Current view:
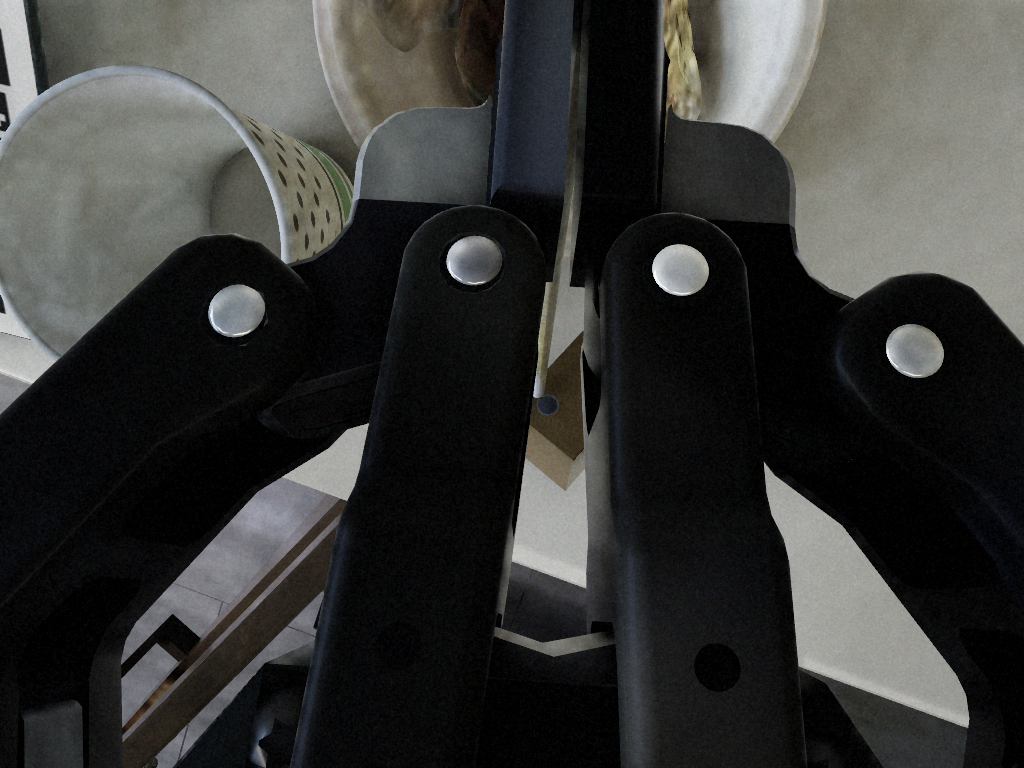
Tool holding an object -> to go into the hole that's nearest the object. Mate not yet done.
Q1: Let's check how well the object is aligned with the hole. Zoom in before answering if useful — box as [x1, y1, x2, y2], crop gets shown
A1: [490, 340, 590, 440]
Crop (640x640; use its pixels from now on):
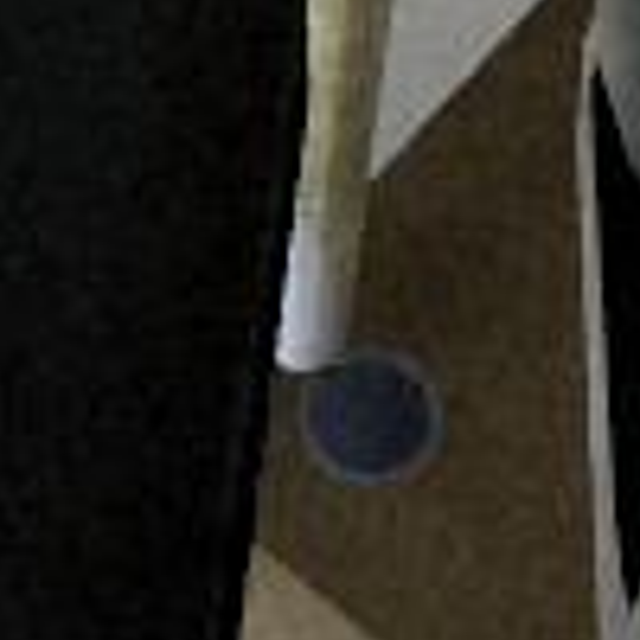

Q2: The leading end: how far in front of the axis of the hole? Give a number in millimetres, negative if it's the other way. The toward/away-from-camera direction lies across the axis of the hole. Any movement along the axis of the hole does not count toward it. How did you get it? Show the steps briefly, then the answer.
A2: Leading end at [305, 330], hole at [369, 415]
Gap along the axis ≈ 2.2 mm
Pushed straight in, it lands at [303, 345]
Its miss has a component of 62.2 px away from the viewer
Scale that way ≈ 18.21 px/mm
Offset = 62.2 / 18.21 = 3.4 mm
=> -3.4

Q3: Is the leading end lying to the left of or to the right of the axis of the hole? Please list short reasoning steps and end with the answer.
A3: Leading end at [305, 330], hole at [369, 415]
Gap along the axis ≈ 2.2 mm
Pushed straight in, it lands at [303, 345]
Its miss has a component of 73.9 px to the left
Scale that way ≈ 19.51 px/mm
Offset = 73.9 / 19.51 = 3.8 mm
=> left

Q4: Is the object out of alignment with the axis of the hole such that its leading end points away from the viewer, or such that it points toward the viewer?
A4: away

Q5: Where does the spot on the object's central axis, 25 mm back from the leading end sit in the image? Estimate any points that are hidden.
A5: [319, 191]

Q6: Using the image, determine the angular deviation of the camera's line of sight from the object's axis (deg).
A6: 15

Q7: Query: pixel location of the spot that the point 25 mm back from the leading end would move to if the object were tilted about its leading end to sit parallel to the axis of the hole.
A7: [323, 135]

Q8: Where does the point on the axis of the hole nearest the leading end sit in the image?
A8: [371, 400]
